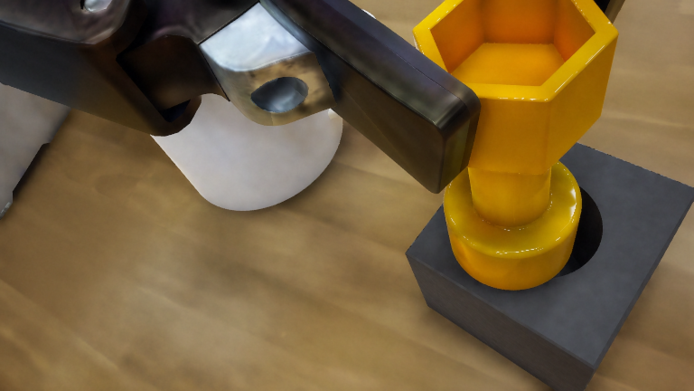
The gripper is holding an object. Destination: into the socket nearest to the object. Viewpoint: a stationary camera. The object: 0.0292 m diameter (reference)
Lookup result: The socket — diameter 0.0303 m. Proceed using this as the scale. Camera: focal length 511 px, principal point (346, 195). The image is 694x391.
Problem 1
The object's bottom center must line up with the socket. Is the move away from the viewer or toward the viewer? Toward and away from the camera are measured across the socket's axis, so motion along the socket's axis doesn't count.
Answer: away

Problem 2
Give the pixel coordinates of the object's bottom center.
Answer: (509, 236)

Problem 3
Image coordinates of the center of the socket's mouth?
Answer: (535, 222)

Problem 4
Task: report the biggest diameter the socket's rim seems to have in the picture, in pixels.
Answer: 129

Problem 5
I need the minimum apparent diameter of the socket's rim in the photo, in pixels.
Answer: 106

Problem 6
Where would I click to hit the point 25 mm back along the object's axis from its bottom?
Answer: (508, 183)

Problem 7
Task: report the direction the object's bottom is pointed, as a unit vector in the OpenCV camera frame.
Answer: [0.27, 0.51, 0.82]

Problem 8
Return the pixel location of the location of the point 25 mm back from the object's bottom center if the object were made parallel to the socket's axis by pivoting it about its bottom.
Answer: (508, 184)

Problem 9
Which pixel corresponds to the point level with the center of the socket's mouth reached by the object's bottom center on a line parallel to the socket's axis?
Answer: (509, 237)
